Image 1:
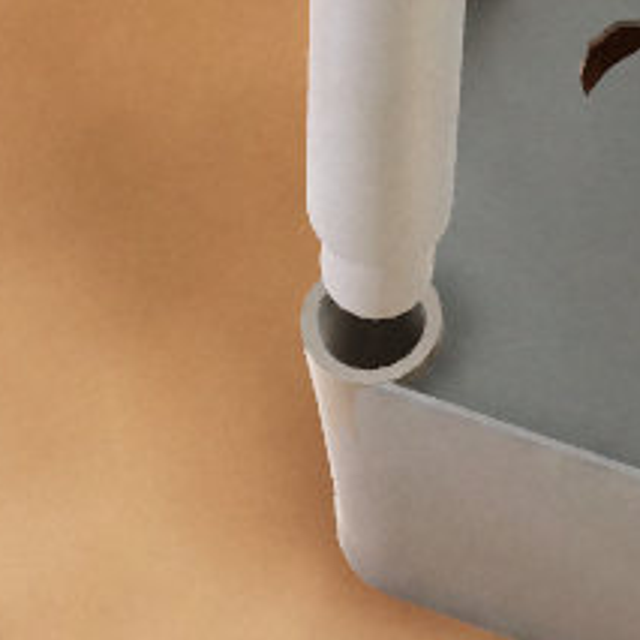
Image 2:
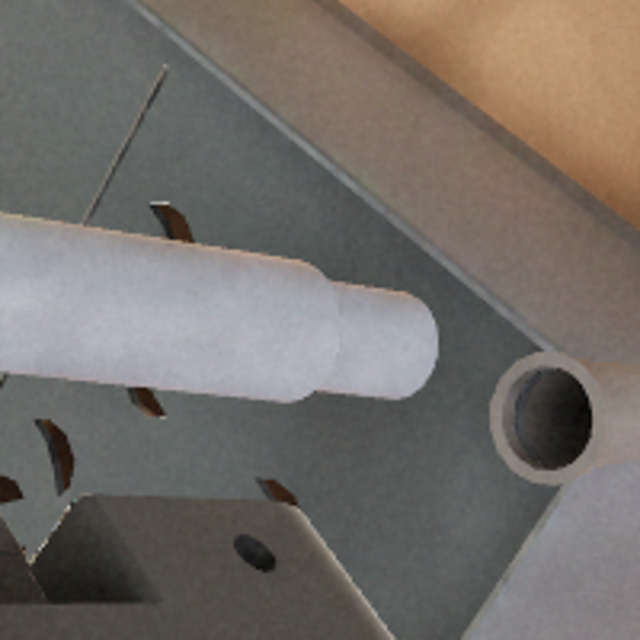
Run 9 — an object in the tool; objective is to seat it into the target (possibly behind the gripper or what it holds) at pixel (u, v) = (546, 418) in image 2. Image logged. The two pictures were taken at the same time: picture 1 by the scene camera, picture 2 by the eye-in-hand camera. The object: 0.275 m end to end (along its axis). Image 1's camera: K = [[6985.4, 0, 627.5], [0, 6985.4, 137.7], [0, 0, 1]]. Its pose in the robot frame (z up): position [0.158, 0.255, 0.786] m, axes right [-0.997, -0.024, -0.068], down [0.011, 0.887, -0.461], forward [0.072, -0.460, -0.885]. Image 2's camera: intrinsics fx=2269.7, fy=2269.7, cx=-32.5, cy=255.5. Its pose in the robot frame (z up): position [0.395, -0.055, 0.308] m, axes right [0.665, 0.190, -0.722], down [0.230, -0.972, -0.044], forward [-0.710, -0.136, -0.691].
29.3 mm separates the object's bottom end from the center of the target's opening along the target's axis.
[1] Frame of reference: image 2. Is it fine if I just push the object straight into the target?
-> No. Swing the object's rear end 4° toward the bottom of the picture and 6° nearer to the camera, pivoting on its leading end. Move the object 0.85 cm toward the bottom of the picture and 0.17 cm nearer to the camera. Then slide it straight in.
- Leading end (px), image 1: (377, 267)
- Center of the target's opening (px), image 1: (371, 319)
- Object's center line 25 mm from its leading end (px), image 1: (380, 175)
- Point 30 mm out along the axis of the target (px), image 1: (344, 203)
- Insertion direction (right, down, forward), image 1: [0.07, 0.46, 0.88]
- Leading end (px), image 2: (396, 345)
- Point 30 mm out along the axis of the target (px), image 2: (405, 419)
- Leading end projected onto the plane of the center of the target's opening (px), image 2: (534, 349)
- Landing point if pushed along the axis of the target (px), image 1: (402, 379)

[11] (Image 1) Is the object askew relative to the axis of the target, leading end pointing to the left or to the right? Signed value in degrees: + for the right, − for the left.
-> -6

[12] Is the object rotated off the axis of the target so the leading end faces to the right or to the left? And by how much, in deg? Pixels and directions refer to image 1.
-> 6° left

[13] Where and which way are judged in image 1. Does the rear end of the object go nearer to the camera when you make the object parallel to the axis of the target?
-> No
